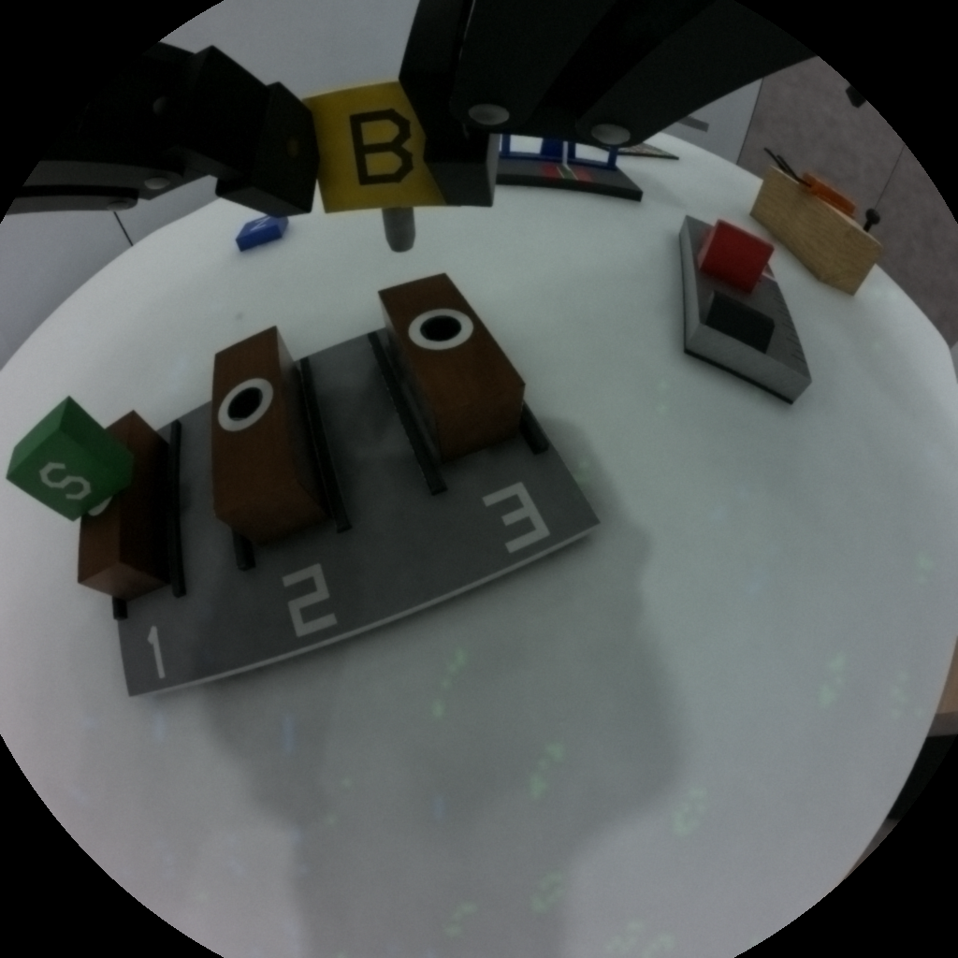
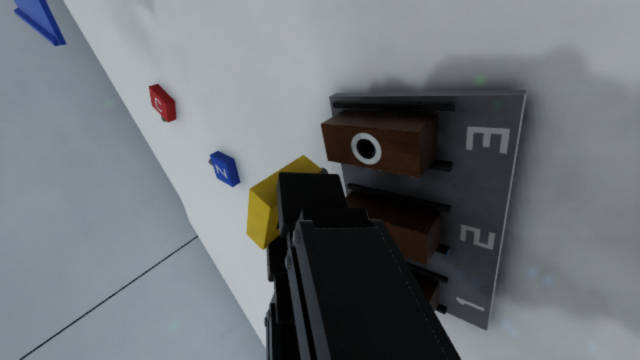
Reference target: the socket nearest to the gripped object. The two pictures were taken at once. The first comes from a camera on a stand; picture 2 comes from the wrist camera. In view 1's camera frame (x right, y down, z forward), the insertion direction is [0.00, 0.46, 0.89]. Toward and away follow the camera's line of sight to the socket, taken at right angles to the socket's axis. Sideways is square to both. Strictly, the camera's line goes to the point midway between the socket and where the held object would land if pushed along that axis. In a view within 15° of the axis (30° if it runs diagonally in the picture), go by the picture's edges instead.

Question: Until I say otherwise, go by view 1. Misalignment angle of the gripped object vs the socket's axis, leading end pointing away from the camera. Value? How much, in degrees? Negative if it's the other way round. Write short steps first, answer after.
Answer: Leading end at [402, 248]
30 mm back along its center line: [386, 107]
If it were straight, that would be at [384, 107]
The difference has a component of 0.2 px further from the camera
At about 0.51 px/mm, that's 0.2 / 0.51 = 0.4 mm
Its rear end leans asin(0.4 / 30) = 1° that way, so its leading end points nearer to the camera
Answer: -1
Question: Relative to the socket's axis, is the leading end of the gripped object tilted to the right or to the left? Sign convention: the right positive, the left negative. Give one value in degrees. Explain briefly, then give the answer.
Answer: Leading end at [402, 248]
30 mm back along its center line: [386, 107]
If it were straight, that would be at [384, 107]
The difference has a component of 2.3 px to the right
At about 6.13 px/mm, that's 2.3 / 6.13 = 0.4 mm
Its rear end leans asin(0.4 / 30) = 1° that way, so its leading end points to the left
Answer: -1
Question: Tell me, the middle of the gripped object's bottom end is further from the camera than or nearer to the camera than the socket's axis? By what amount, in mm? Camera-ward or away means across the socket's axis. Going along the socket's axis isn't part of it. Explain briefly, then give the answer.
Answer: View 1: leading end at [402, 248], socket at [440, 328]
View 2: leading end at [324, 172], socket at [365, 148]
Let g be the gap along the axis, d the offset away from view 1's camera, and s the offset to the right in view 1
s ≈ -6.0 mm
In view 1 it looks 17.9 mm out along the axis: 0.77 g + 0.64 d + 0.03 s = 17.9
In view 2 it looks -3.2 mm across the axis (down is positive): -0.81 d - 0.59 s = -3.2
Solving: g = 16.6 mm, d = 8.3 mm
Answer: further, 8.3 mm
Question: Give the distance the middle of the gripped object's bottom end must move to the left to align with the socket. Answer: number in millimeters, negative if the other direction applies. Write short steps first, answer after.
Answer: Leading end at [402, 248], socket at [440, 328]
Gap along the axis ≈ 16.5 mm
Pushed straight in, it lands at [411, 309]
Its miss has a component of 26.7 px to the left
Scale that way ≈ 4.48 px/mm
Offset = 26.7 / 4.48 = 6.0 mm
Answer: -6.0
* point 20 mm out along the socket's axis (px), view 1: [433, 247]
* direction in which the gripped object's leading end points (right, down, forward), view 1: [-0.01, 0.47, 0.88]
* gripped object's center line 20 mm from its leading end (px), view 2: [289, 198]
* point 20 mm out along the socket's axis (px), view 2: [337, 172]
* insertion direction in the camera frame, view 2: [0.62, -0.49, 0.61]
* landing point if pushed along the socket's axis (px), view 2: [347, 154]
